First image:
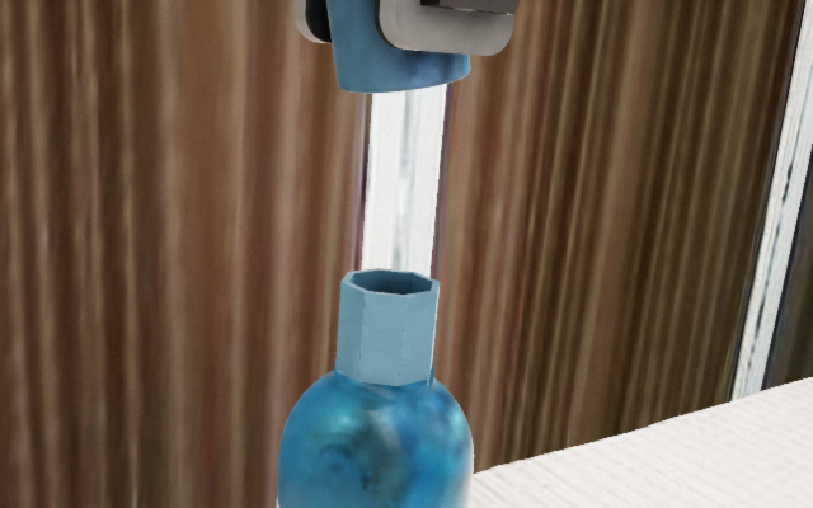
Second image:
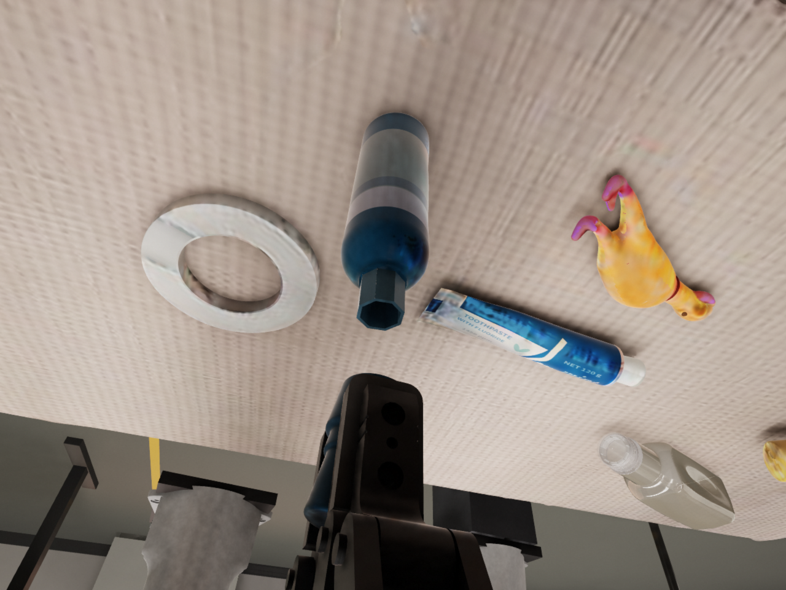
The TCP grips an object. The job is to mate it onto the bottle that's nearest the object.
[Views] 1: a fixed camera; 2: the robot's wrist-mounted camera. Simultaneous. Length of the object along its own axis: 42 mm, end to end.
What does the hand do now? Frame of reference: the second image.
Swing the object's back end 12° right and 4° away from the camera, pivoting on its leading end. Shift the object 2 mm left and 2 mm away from the camera. Then push it straight on.
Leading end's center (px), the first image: (404, 81)
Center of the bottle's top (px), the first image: (391, 281)
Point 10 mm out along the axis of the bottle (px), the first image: (395, 229)
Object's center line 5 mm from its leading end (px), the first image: (401, 52)
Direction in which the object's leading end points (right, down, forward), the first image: [0.11, 0.93, 0.34]
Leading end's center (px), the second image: (378, 395)
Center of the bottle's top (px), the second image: (380, 315)
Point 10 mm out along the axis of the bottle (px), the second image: (378, 335)
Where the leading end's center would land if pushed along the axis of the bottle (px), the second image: (384, 311)
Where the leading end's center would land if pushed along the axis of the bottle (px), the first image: (388, 277)
